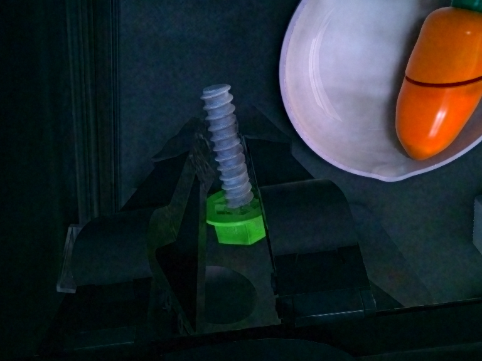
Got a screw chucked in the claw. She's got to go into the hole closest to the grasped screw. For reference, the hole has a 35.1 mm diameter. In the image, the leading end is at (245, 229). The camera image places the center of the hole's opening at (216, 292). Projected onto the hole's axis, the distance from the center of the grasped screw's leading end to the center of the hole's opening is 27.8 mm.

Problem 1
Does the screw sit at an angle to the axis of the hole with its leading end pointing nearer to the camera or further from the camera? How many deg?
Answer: nearer, 2°
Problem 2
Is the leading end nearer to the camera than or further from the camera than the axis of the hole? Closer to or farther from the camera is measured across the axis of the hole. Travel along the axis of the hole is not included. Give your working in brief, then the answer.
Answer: Leading end at (245, 229), hole at (216, 292)
Gap along the axis ≈ 27.8 mm
Pushed straight in, it lands at (235, 280)
Its miss has a component of 15.2 px further from the camera
Scale that way ≈ 1.56 px/mm
Offset = 15.2 / 1.56 = 9.7 mm
=> further
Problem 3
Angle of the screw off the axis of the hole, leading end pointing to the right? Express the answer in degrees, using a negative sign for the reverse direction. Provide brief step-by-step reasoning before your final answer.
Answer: Leading end at (245, 229)
50 mm back along its center line: (220, 112)
If it were straight, that would be at (269, 115)
The difference has a component of 49.5 px to the left
At about 2.74 px/mm, that's 49.5 / 2.74 = 18.1 mm
Its rear end leans asin(18.1 / 50) = 21° that way, so its leading end points to the right
=> 21
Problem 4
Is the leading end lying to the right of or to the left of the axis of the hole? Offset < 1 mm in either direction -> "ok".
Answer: right
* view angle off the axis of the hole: 48°
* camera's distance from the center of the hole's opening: 19.5 cm
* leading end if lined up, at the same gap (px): (226, 239)
